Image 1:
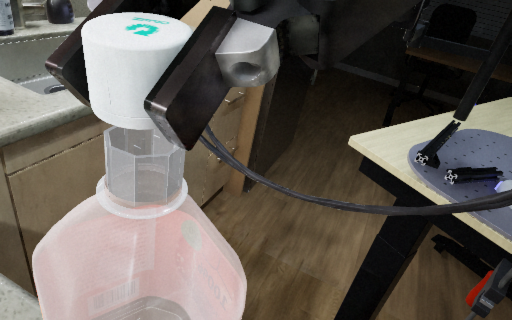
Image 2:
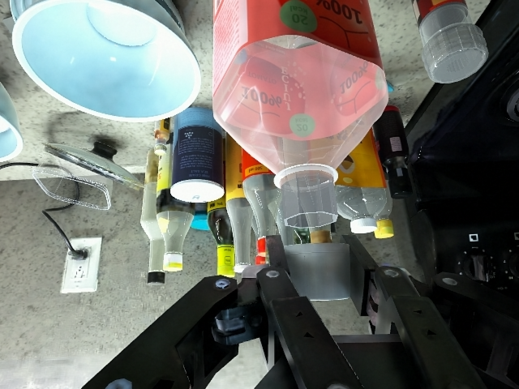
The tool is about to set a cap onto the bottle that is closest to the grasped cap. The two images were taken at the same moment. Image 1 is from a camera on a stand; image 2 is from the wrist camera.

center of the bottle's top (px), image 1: (145, 136)
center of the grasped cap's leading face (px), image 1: (147, 102)
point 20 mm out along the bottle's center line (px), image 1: (146, 80)
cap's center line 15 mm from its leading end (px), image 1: (142, 56)
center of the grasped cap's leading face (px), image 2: (313, 246)
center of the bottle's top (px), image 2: (310, 220)
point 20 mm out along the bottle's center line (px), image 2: (314, 261)
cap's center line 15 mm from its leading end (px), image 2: (315, 279)
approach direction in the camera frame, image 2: [-0.05, -0.93, 0.37]
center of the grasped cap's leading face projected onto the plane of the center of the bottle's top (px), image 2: (310, 220)
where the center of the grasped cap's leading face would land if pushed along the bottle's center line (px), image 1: (146, 136)
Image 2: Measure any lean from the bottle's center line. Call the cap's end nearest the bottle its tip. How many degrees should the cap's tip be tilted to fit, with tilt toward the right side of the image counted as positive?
-2°
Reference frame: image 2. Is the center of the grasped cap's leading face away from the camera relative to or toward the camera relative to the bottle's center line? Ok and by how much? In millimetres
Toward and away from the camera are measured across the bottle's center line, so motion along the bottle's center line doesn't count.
0.2 mm toward
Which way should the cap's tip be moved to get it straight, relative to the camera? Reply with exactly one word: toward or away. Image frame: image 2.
away
